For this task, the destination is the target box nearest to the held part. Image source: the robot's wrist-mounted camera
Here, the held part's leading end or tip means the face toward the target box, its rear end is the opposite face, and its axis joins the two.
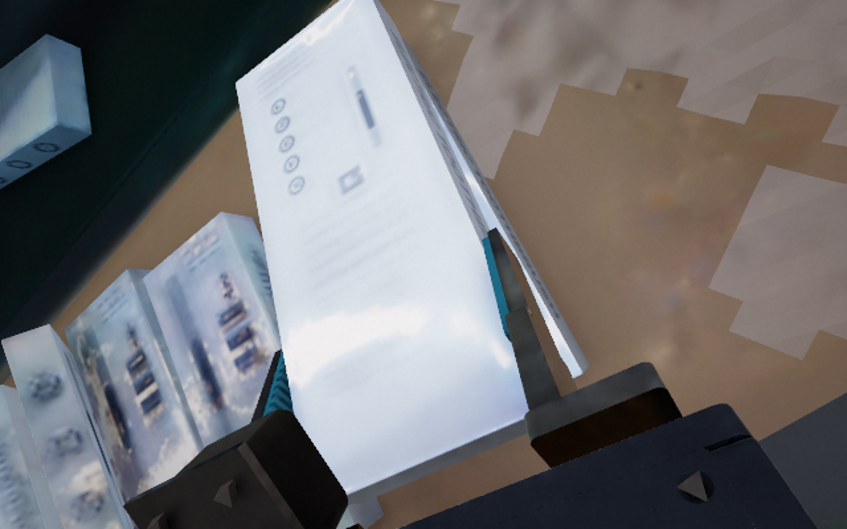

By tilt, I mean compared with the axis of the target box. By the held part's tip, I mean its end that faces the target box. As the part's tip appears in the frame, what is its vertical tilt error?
Tip tilted down

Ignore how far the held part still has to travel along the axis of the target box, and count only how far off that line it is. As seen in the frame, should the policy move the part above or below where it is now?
Above

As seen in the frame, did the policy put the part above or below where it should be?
Below

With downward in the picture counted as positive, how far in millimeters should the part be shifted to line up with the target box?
-1.7 mm

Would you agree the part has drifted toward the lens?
Yes

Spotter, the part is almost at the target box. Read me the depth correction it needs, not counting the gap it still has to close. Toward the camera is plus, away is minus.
-8.8 mm

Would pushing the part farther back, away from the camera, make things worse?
No

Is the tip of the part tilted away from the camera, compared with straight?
No
